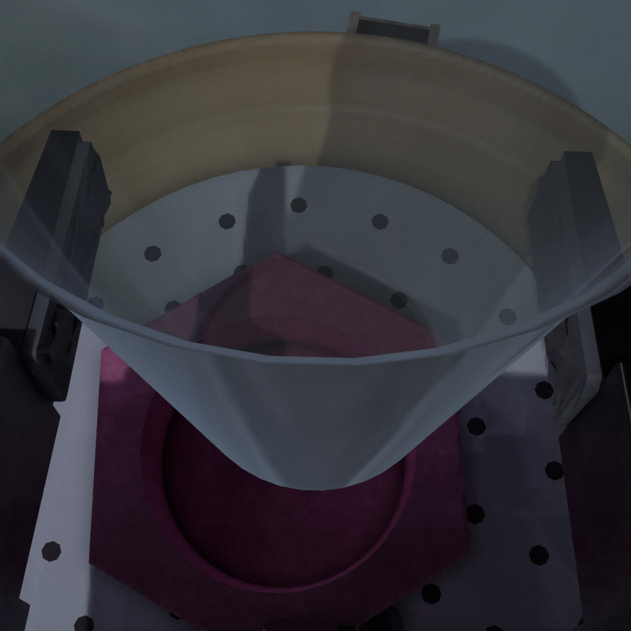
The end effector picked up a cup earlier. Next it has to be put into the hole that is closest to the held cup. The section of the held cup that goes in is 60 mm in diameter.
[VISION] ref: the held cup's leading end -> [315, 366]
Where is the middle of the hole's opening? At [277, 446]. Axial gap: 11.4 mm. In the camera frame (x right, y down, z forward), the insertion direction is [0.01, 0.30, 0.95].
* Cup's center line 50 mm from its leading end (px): [316, 263]

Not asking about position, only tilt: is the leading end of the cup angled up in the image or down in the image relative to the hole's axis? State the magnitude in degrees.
Down, 6 degrees

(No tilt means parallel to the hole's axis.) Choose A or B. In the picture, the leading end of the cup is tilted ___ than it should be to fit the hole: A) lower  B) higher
A

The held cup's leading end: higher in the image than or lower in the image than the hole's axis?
Higher
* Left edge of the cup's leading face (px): [193, 366]
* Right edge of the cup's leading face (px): [438, 366]

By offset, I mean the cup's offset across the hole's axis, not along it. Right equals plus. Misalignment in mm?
9.0 mm

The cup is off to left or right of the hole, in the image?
Right

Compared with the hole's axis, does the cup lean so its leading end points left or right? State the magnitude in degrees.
Left, 1 degree

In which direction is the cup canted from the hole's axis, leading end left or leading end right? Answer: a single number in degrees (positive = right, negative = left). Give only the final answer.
-1
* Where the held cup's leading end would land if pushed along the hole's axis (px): [316, 377]
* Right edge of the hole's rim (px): [416, 446]
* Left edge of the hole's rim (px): [140, 446]
